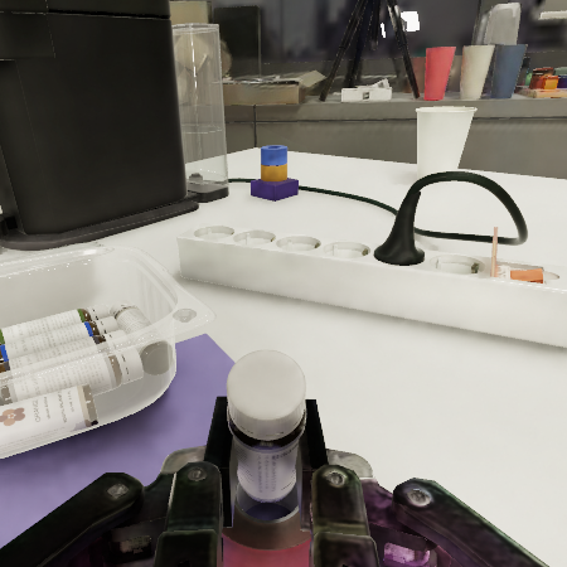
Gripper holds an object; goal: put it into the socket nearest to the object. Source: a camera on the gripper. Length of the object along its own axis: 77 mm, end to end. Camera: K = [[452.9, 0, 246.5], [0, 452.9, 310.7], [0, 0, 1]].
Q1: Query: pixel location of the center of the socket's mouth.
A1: [269, 490]
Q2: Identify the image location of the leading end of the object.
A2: [267, 473]
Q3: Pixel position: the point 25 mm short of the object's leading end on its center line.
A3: [267, 451]
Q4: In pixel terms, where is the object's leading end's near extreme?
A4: [267, 503]
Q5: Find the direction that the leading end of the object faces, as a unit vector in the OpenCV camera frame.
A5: [0.04, 0.60, 0.80]
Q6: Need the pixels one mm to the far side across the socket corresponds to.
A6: 2.0
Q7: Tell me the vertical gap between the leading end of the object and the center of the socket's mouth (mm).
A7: 8.1
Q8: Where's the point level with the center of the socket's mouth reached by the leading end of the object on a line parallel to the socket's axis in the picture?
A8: [267, 487]
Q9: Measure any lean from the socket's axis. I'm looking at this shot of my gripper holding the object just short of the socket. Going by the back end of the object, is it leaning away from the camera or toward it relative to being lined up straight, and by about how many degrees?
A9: Toward the camera, 25°
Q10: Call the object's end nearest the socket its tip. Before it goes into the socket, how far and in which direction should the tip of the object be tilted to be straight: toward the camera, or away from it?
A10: 25° toward the camera
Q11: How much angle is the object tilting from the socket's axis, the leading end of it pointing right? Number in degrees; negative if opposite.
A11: 0
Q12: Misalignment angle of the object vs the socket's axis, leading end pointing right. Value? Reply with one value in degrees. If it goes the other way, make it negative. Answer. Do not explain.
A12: 0
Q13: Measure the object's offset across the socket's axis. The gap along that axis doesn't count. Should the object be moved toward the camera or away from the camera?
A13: toward the camera
